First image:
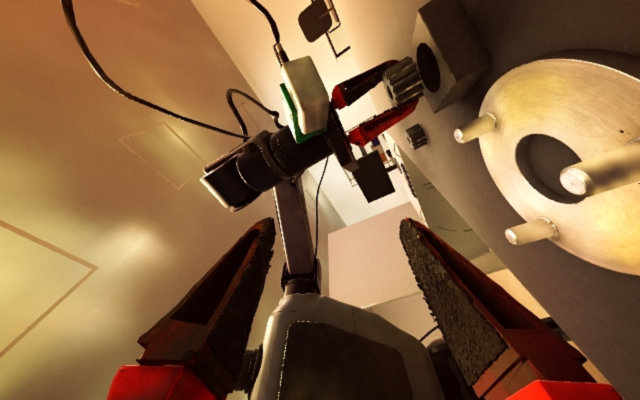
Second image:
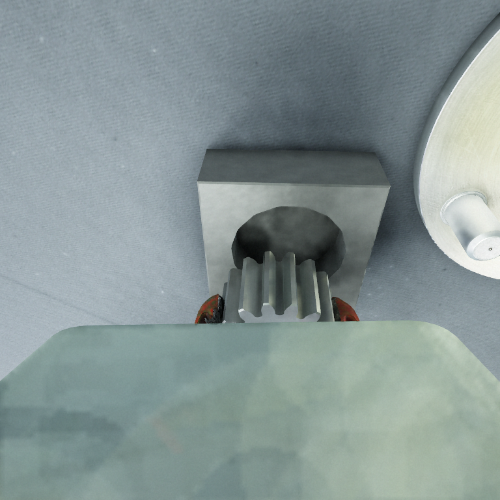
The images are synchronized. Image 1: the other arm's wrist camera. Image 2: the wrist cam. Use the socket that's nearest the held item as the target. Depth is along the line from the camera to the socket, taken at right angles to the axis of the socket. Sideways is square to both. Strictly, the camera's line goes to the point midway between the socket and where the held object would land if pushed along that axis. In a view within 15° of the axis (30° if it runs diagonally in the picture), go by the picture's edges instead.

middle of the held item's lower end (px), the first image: (414, 78)
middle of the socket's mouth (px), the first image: (427, 69)
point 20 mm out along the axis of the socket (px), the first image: (406, 82)
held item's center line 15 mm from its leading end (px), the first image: (399, 86)
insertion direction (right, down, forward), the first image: [0.86, -0.41, -0.31]
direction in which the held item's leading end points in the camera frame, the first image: [0.86, -0.40, -0.31]
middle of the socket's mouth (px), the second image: (288, 253)
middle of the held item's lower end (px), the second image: (276, 289)
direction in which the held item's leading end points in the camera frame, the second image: [0.05, -0.66, 0.75]
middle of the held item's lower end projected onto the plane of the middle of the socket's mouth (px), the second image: (276, 274)
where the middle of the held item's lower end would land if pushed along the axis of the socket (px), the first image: (423, 73)
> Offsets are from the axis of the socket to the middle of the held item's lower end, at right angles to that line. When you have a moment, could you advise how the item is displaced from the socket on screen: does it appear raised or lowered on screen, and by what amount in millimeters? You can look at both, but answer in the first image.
Lowered, 1 mm
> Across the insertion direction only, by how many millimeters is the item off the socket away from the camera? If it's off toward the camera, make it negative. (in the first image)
+13 mm
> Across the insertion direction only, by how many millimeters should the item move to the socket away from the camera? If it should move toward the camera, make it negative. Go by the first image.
-13 mm
